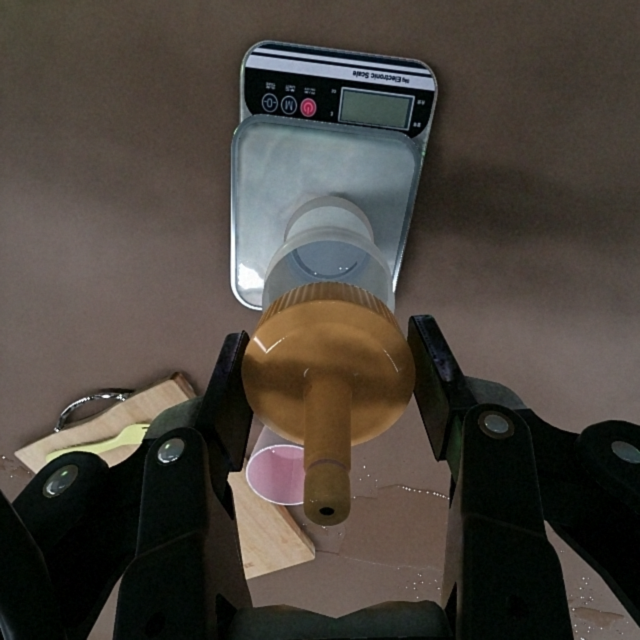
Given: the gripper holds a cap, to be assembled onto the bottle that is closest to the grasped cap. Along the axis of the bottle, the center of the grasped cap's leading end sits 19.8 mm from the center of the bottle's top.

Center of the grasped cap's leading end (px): [327, 354]
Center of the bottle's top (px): [328, 296]
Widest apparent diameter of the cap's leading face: 151 px
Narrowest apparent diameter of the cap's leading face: 133 px
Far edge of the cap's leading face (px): [328, 414]
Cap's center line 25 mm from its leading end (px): [327, 397]
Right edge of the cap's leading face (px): [403, 354]
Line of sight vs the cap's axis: 29°
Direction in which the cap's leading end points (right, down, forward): [0.03, -0.38, 0.92]
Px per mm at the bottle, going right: 2.5
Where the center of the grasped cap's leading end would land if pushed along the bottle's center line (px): [327, 331]
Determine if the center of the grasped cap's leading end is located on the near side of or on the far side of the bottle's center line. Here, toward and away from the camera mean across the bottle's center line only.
Far side
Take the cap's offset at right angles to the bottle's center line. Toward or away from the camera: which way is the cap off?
Away from the camera
